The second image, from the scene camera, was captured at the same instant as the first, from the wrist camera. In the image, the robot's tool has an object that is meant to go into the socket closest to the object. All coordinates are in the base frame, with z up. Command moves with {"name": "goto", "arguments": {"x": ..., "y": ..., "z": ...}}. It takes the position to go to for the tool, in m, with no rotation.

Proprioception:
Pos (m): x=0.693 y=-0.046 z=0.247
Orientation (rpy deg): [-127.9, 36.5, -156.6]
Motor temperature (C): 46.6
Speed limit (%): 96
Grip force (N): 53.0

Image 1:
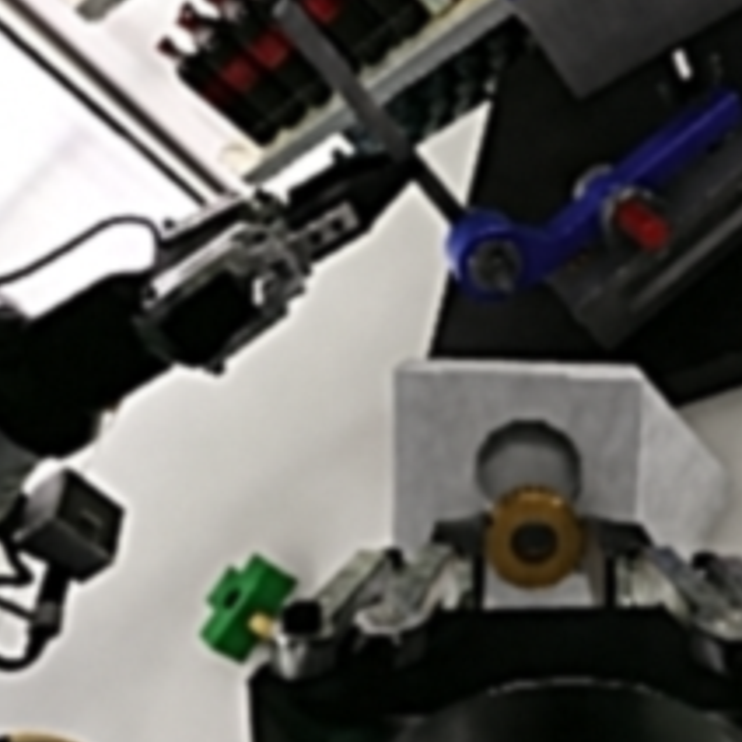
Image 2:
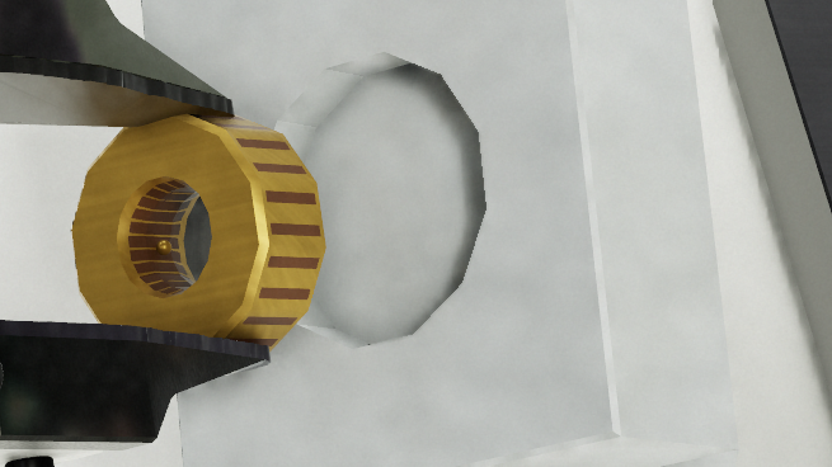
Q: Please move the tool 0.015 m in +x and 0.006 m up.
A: {"name": "goto", "arguments": {"x": 0.708, "y": -0.046, "z": 0.253}}
